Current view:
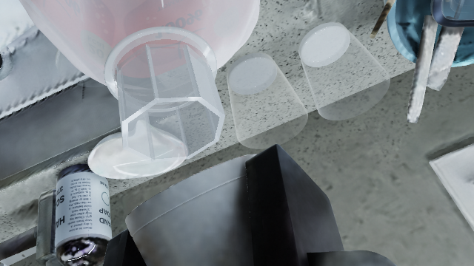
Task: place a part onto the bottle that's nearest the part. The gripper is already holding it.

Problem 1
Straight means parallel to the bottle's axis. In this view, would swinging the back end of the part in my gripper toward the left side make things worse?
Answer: No
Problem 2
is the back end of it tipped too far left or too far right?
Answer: right
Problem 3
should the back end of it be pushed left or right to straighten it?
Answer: left
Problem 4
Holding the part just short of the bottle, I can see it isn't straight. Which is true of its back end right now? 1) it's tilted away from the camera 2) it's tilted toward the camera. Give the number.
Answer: 1
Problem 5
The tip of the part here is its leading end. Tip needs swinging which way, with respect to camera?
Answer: Away from the camera.
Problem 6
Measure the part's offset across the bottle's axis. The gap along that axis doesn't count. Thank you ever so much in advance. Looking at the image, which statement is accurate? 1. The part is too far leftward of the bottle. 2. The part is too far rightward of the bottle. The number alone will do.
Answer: 2
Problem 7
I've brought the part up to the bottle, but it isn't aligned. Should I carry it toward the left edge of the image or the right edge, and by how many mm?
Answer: The left edge, 2.2 mm
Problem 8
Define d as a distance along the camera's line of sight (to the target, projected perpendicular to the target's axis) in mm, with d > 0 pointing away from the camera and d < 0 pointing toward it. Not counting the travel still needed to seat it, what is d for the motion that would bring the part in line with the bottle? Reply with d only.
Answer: 4.6
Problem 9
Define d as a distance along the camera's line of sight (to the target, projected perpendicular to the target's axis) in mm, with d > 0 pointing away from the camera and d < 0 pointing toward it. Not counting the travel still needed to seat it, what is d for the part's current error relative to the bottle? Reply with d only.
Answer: -4.6
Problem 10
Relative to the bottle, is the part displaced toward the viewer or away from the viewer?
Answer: Toward the viewer
